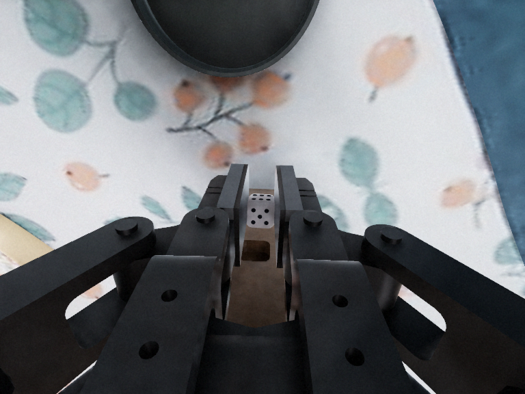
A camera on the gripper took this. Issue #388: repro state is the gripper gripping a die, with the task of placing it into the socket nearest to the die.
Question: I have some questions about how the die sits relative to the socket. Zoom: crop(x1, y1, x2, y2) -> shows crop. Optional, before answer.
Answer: crop(200, 180, 320, 300)
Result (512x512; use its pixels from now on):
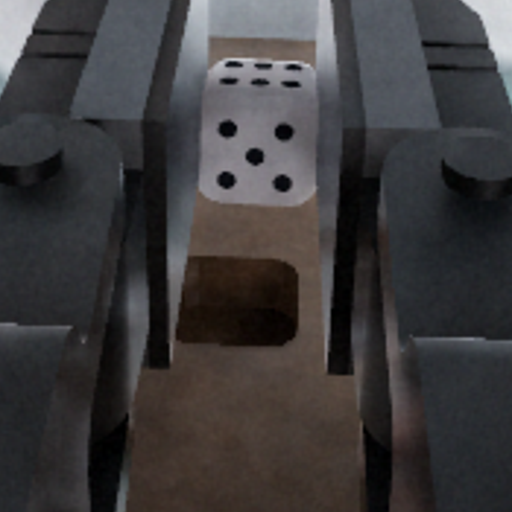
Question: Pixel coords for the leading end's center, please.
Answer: (258, 186)
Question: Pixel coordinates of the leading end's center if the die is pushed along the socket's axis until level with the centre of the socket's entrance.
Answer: (255, 298)
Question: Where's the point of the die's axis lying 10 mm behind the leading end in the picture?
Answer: (261, 94)
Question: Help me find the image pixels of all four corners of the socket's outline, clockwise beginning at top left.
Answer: (171, 254), (299, 259), (297, 348), (157, 342)
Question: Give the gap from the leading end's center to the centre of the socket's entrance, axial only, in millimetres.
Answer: 14.8 mm
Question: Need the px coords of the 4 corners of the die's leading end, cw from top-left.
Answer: (209, 158), (317, 165), (313, 216), (194, 209)
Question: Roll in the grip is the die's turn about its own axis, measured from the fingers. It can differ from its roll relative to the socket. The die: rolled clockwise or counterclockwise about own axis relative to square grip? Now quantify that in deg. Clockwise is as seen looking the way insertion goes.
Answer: clockwise, 4°
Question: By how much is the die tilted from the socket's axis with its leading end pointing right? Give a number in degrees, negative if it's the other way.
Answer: 0
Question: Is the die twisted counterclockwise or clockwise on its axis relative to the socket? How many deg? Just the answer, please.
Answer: clockwise, 3°
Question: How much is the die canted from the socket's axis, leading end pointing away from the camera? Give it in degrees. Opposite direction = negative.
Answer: -9
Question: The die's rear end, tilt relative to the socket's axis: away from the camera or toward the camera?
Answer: away
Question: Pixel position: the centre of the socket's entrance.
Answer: (231, 298)
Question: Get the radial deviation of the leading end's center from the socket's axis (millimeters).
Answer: 2.5 mm
